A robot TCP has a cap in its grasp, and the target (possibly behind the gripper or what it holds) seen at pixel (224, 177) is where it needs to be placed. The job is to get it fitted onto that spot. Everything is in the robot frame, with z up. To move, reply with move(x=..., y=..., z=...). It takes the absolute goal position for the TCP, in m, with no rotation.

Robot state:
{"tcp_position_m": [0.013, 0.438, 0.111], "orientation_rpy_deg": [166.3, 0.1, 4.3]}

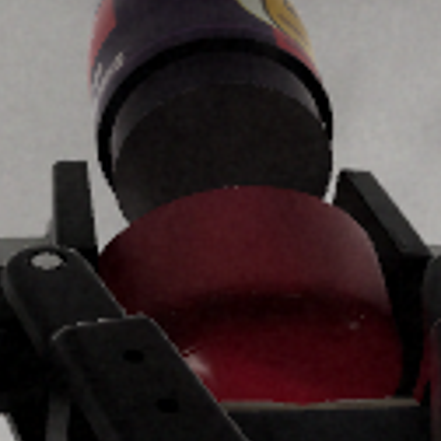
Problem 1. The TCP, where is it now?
[0.013, 0.438, 0.111]
